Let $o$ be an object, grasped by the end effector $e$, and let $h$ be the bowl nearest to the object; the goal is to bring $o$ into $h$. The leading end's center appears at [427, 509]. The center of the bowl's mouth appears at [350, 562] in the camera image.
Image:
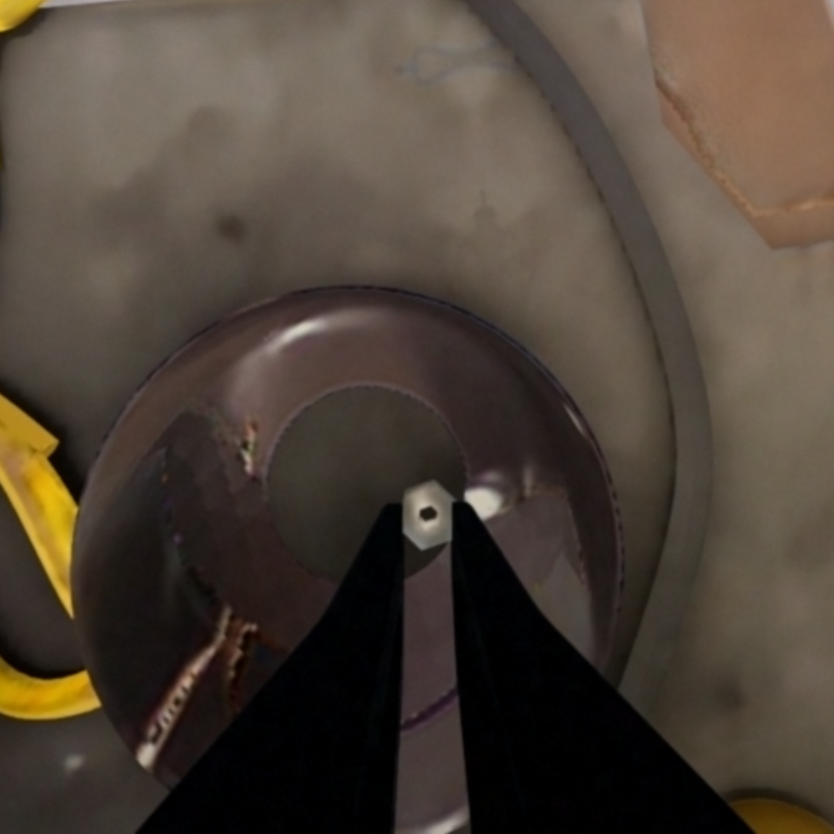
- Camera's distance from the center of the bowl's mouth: 12.4 cm
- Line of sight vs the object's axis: 16°
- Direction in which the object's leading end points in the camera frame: [-0.02, 0.12, 0.99]
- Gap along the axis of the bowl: 6 mm
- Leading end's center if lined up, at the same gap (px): [347, 576]
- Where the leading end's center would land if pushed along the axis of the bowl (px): [426, 498]
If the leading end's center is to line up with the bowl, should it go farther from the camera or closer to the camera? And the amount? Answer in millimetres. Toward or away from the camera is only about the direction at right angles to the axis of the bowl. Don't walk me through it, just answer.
13 mm farther
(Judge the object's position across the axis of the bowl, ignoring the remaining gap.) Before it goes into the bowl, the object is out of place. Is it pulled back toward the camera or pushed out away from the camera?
Pulled back
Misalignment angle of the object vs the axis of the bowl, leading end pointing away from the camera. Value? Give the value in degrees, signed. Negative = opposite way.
4
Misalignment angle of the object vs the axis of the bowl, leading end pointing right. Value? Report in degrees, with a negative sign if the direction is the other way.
1
